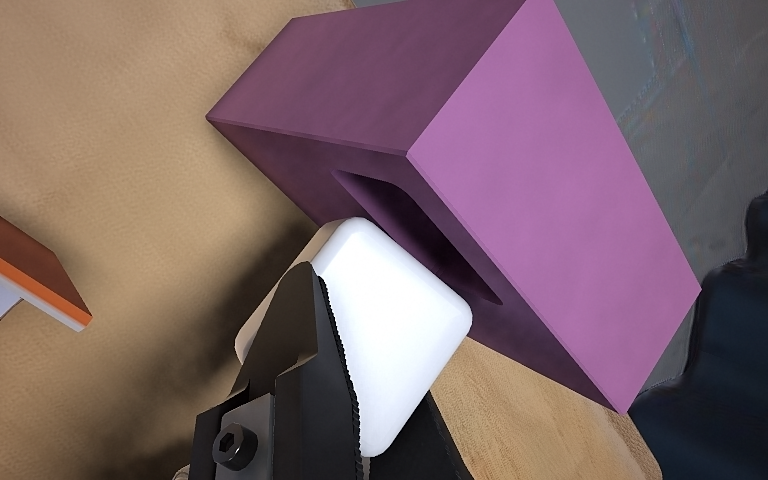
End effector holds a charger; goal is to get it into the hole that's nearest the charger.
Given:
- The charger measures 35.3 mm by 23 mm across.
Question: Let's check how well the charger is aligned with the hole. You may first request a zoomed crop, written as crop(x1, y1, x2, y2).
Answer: crop(270, 100, 560, 390)
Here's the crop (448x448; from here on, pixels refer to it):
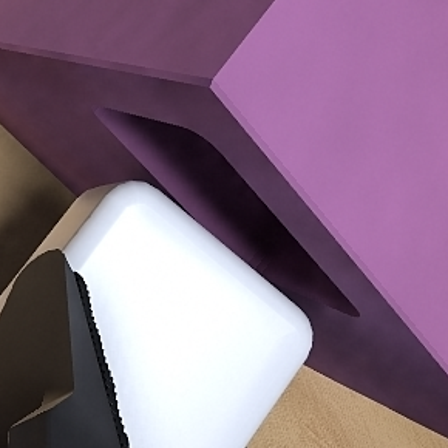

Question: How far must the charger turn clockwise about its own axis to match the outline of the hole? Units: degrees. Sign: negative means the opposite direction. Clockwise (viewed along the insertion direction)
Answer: 22

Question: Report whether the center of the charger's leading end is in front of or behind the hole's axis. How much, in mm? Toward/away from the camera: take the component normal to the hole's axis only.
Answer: behind, 14.3 mm

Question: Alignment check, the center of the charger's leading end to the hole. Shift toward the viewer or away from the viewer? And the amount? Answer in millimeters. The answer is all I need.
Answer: toward, 14.3 mm

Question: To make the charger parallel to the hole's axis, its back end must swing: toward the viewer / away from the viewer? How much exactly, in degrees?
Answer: 0°

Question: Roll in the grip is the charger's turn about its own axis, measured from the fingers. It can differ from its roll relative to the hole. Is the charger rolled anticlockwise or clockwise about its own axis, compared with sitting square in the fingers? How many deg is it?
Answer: anticlockwise, 25°
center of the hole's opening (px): (226, 213)
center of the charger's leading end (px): (208, 247)
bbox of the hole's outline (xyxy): [82, 101, 369, 323]
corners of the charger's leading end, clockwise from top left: (104, 179), (144, 170), (324, 321), (260, 309)
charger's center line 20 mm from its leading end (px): (122, 362)
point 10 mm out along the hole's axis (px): (179, 275)
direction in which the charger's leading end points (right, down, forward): [0.59, -0.78, 0.21]
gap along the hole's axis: 1.9 mm
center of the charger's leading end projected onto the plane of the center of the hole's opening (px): (216, 236)
